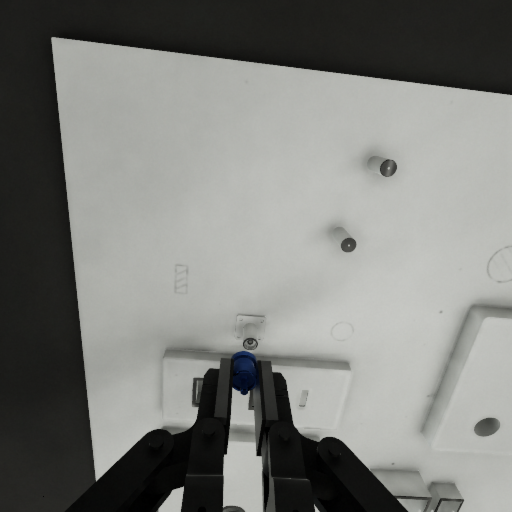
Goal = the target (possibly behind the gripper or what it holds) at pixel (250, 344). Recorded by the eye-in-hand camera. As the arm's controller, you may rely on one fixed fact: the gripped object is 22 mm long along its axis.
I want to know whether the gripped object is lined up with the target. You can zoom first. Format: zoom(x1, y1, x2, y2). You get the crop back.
zoom(200, 320, 300, 420)
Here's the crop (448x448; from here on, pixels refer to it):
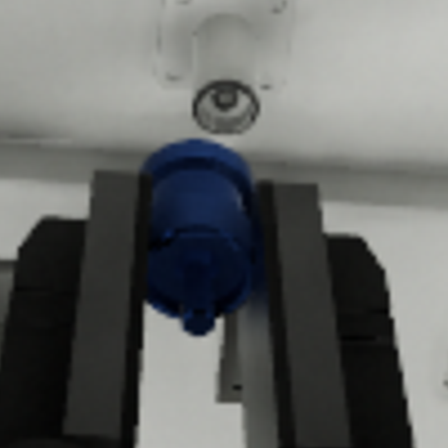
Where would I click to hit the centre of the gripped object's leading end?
x=194, y=186
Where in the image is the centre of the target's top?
x=226, y=110
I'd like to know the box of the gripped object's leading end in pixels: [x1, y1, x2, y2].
[134, 136, 255, 235]
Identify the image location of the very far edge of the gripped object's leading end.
x=194, y=235
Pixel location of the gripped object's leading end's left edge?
x=133, y=187
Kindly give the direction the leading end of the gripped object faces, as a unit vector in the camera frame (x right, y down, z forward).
[-0.04, -0.36, 0.93]
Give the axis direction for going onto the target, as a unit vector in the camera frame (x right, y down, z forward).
[-0.02, -0.37, 0.93]
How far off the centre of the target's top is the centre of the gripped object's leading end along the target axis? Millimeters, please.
10.4 mm
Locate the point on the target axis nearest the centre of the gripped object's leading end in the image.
x=226, y=164
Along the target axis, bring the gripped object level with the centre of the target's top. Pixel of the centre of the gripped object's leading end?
x=195, y=131
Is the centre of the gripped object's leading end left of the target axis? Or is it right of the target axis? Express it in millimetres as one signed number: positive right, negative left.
-3.8
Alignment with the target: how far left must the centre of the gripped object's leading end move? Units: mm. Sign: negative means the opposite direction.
-3.8
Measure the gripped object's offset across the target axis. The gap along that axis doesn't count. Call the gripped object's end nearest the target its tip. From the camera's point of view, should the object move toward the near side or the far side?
Toward the near side.
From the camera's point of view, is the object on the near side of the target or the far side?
The far side.
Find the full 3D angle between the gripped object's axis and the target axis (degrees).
1
